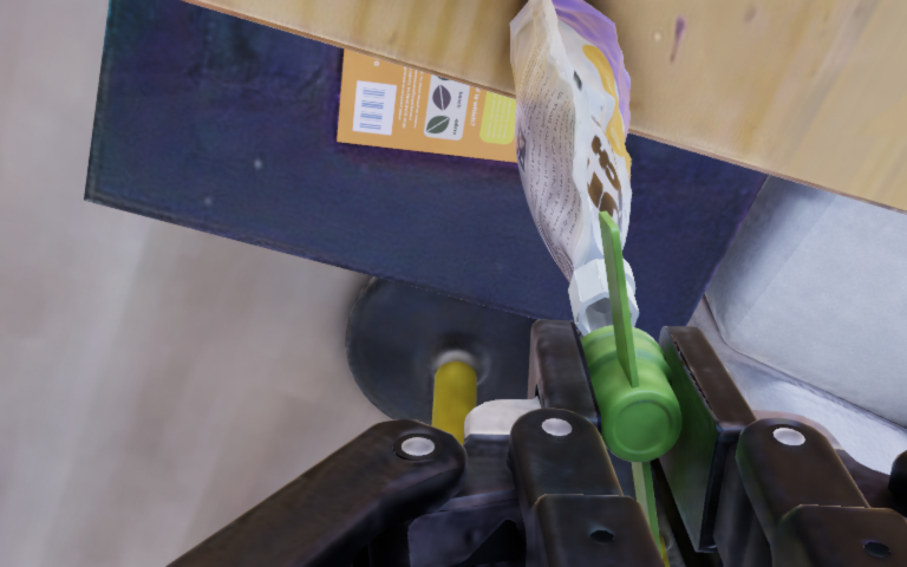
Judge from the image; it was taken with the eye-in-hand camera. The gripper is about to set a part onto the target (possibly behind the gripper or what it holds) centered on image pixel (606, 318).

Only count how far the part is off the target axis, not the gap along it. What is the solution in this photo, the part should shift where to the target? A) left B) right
B

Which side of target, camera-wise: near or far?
Near.

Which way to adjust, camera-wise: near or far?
Far.

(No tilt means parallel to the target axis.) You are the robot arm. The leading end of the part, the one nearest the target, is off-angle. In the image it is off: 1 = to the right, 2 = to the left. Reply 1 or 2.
2

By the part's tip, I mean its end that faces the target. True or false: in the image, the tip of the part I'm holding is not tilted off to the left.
False

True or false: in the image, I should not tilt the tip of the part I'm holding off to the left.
True

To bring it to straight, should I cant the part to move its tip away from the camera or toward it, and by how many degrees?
Tip toward the camera, 10.0°

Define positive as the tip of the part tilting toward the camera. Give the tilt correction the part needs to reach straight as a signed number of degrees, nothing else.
10.0

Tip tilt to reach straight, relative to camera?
10.0° toward the camera.
